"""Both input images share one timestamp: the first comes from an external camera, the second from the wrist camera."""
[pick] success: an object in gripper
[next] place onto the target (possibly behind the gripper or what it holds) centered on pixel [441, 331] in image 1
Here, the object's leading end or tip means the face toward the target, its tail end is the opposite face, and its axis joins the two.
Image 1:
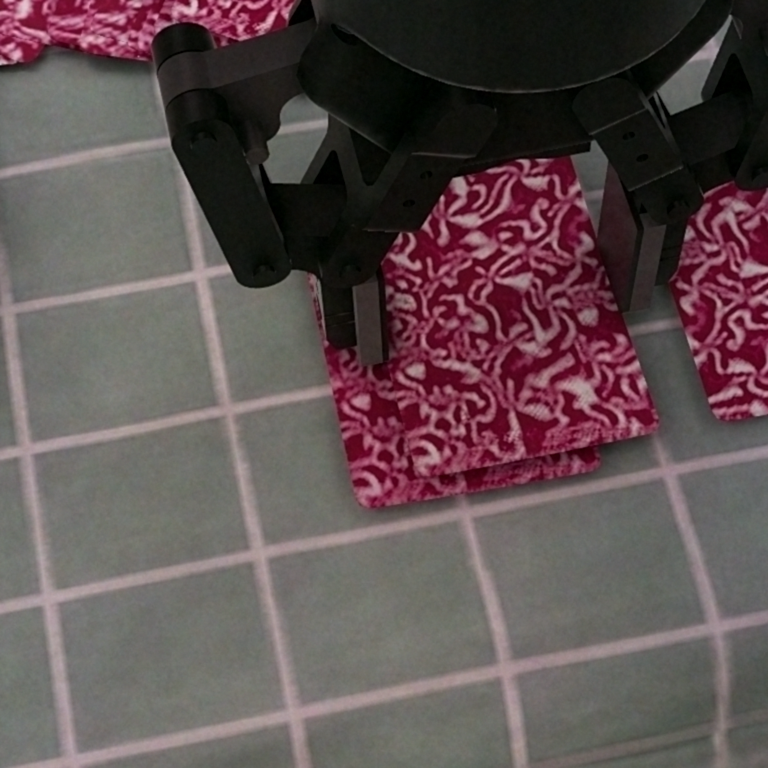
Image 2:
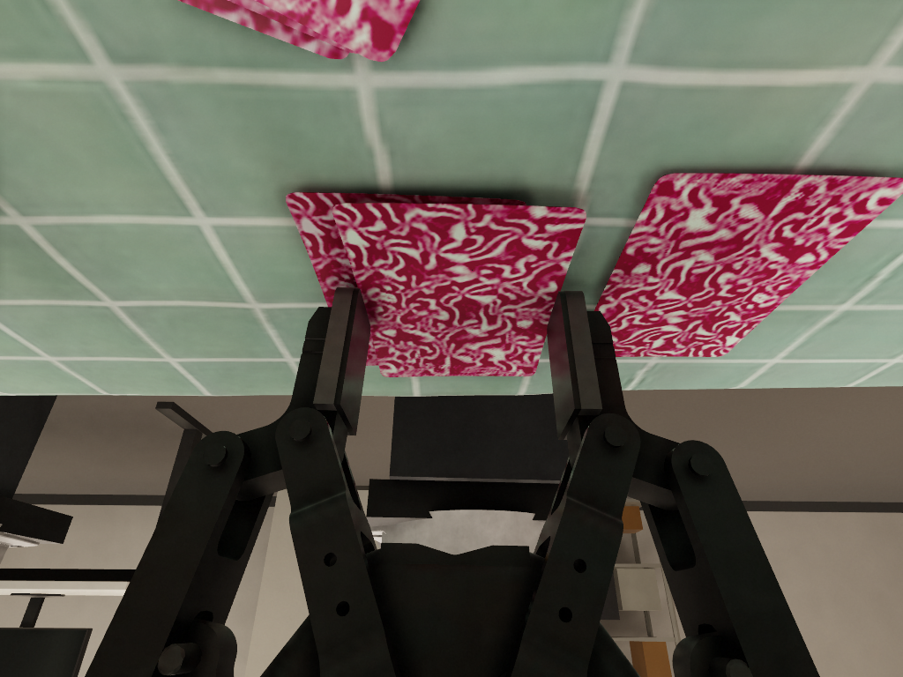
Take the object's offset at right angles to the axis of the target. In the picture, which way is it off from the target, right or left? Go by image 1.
right

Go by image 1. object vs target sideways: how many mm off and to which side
11.7 mm, right

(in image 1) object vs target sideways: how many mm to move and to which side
11.7 mm, left

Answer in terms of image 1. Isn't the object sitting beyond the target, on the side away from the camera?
Yes
